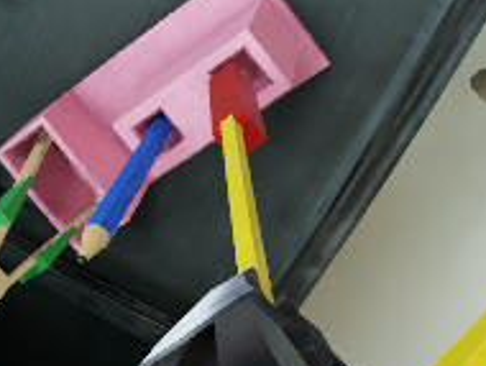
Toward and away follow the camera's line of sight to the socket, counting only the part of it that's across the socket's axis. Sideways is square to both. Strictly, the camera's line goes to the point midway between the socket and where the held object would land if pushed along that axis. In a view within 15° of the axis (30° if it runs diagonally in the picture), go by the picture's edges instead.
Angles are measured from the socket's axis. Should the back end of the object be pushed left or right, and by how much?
Left, 11°
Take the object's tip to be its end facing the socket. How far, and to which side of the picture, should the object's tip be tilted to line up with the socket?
11° to the right
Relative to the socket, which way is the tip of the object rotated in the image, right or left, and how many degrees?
Left, 11 degrees
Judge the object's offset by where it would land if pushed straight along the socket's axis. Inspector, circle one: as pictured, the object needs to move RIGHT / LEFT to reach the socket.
Right
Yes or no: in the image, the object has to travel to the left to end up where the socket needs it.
No
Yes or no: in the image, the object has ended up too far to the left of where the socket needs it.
Yes
